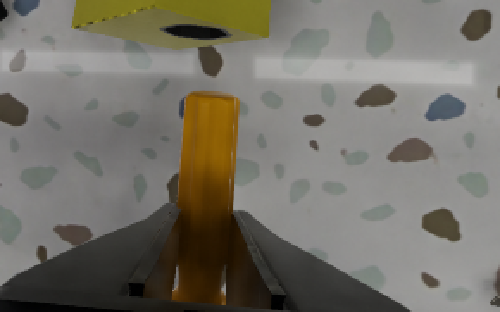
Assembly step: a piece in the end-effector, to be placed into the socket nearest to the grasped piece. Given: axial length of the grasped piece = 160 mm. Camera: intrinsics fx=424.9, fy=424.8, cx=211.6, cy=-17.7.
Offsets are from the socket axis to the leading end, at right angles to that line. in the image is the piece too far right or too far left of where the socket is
too far right
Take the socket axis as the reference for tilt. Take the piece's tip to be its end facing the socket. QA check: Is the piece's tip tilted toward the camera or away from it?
The tip is tilted 11° toward the camera.
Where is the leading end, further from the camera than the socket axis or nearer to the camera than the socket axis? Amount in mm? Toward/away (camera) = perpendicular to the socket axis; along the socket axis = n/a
Unclear from this view: somewhere between 12 mm nearer and 1 mm further. I'd look again from closer, or from another side.
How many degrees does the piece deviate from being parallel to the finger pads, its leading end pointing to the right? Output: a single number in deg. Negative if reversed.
-1
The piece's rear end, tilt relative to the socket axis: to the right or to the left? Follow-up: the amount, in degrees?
0°
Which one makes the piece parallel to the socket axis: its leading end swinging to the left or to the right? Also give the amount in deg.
0°
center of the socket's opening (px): [195, 32]
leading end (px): [213, 92]
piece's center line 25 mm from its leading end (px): [207, 172]
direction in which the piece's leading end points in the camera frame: [0.07, -0.99, 0.14]
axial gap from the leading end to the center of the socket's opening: 20 mm
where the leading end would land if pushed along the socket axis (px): [216, 32]
